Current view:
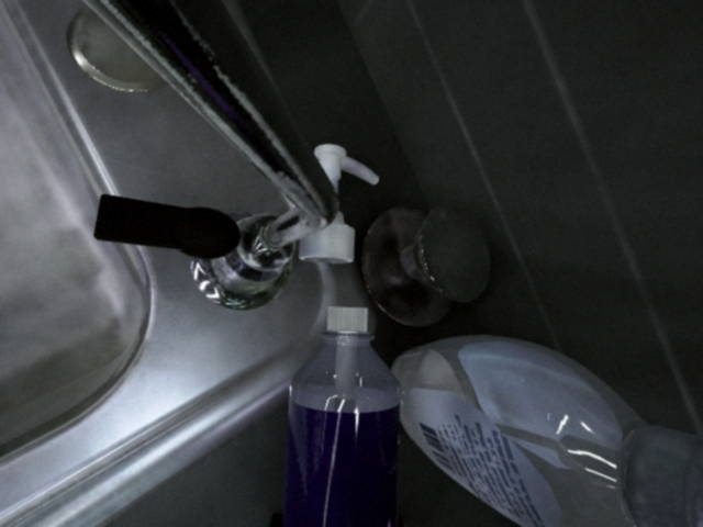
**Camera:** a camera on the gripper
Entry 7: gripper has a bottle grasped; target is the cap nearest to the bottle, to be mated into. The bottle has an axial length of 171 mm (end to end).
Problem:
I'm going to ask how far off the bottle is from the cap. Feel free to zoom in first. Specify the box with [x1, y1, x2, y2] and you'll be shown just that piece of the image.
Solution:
[250, 230, 480, 460]
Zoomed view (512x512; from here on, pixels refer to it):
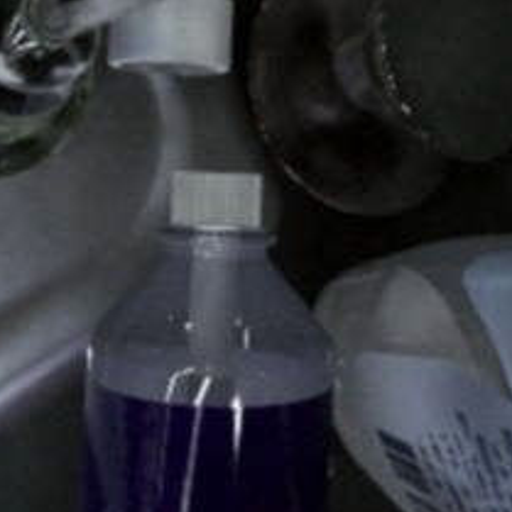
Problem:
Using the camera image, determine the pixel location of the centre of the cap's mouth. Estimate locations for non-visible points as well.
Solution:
(169, 68)
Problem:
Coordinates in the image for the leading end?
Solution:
(218, 172)
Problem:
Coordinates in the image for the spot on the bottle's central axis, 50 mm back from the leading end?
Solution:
(207, 433)
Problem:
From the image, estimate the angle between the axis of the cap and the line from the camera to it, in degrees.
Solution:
84°
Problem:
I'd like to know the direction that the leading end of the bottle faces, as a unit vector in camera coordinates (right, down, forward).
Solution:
[0.04, -0.99, 0.12]
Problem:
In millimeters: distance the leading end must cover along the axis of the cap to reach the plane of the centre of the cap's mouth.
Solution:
20.3 mm
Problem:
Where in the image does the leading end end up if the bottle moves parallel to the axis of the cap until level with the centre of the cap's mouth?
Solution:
(223, 72)
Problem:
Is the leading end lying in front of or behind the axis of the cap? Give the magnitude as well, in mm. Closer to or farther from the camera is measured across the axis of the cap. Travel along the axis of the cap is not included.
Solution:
Can't tell exactly from this view: probably between 11.0 mm in front and 7.0 mm behind. I'd look again from closer, or from another side.
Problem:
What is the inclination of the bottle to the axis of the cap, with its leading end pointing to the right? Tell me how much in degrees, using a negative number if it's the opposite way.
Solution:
0
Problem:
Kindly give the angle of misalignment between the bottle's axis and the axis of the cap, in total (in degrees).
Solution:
1°
